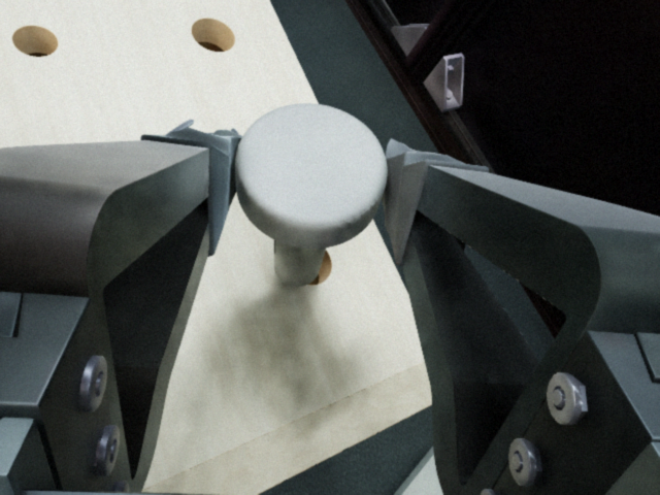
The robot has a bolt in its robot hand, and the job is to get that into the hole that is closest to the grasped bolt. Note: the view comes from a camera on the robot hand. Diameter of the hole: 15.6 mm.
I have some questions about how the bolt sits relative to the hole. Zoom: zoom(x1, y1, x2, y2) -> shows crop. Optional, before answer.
zoom(210, 130, 440, 360)
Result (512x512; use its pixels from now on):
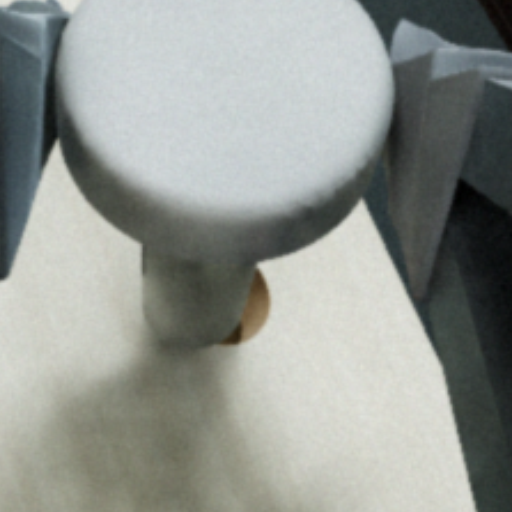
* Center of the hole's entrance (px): [220, 294]

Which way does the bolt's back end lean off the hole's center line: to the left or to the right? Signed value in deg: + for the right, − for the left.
-14.3

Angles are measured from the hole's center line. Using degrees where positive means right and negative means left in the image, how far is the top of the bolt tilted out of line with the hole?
-14.3°
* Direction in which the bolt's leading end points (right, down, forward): [-0.12, 0.46, 0.88]
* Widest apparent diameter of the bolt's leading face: 103 px
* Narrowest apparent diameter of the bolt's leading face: 92 px
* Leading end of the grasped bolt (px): [192, 302]

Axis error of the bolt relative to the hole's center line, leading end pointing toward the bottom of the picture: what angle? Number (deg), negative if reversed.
1.9

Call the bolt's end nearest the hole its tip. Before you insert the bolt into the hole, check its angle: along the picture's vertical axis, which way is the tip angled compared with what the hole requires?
Down
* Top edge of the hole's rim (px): [221, 246]
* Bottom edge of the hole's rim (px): [219, 345]
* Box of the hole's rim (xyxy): [168, 245, 269, 345]
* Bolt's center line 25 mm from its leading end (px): [206, 215]
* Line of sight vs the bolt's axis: 25.3°

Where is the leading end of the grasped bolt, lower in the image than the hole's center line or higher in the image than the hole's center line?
Lower
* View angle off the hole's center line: 29.9°
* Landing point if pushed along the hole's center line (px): [187, 308]
